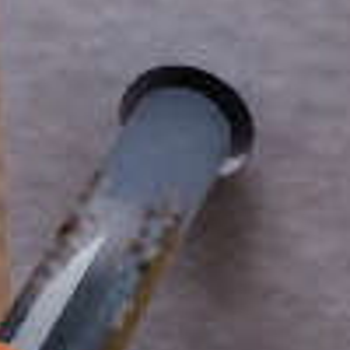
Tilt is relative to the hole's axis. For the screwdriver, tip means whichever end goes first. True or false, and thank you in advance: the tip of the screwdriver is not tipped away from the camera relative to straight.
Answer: False
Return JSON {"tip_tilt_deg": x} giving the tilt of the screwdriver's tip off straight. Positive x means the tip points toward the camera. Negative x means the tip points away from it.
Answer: {"tip_tilt_deg": -3}
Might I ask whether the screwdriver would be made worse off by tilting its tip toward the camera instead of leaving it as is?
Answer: No
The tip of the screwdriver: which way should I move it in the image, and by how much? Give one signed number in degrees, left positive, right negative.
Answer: 2°
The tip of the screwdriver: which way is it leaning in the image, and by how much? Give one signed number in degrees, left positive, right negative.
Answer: -2°
